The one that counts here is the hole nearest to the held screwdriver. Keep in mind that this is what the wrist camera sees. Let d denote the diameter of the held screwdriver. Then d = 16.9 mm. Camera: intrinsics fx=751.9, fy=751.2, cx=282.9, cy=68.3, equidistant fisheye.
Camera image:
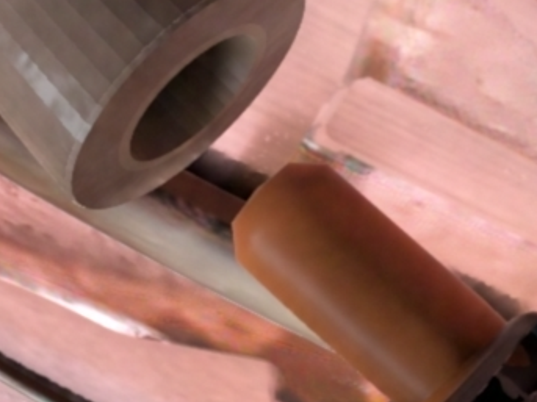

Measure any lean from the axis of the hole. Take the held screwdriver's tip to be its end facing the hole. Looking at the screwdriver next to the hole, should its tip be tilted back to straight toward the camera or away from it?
Its tip should be tilted back away from the camera.
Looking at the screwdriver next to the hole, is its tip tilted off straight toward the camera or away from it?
Its tip is tilted off toward the camera.
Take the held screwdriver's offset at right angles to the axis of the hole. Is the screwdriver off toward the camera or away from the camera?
away from the camera
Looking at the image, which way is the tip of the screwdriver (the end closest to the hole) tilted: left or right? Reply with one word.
left
